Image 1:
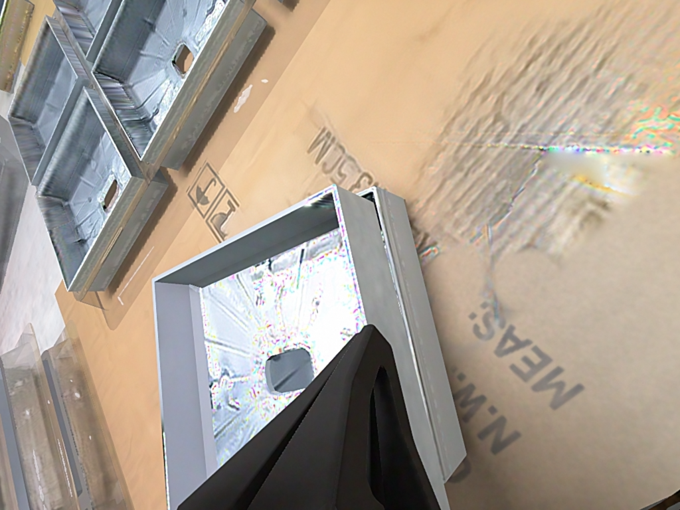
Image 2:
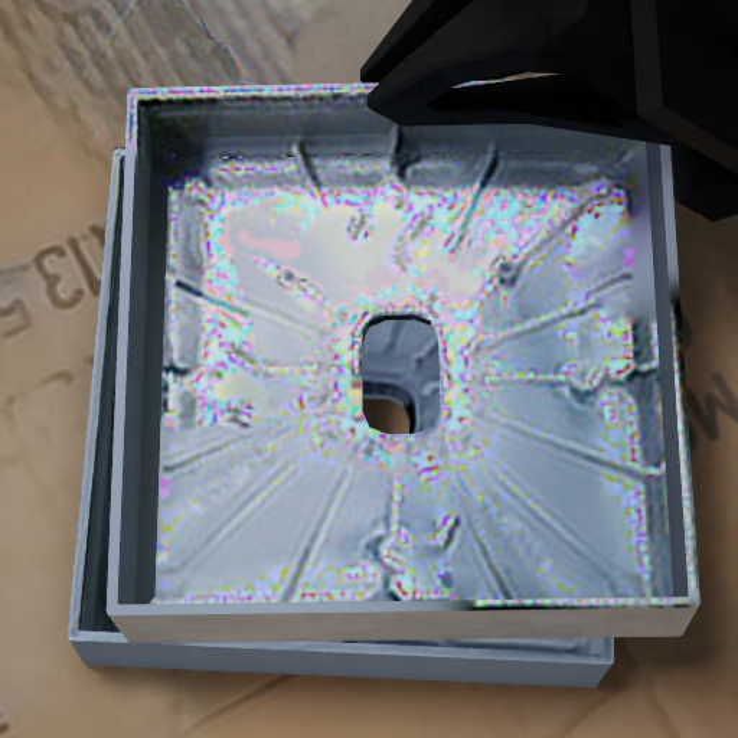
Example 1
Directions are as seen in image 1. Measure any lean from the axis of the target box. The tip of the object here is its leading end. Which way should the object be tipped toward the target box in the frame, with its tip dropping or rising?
rising

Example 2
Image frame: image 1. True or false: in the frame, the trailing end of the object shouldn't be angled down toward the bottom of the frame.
False

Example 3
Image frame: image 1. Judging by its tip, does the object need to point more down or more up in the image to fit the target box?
up

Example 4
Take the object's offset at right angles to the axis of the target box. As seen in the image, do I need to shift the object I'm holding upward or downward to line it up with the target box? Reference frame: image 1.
upward

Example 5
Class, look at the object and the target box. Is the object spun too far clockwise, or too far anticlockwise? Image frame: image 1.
anticlockwise

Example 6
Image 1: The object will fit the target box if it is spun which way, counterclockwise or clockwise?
clockwise

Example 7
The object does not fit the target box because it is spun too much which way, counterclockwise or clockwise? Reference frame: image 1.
counterclockwise

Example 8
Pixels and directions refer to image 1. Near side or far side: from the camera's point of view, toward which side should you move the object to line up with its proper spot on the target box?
Far side

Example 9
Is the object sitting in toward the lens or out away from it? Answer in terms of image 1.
in
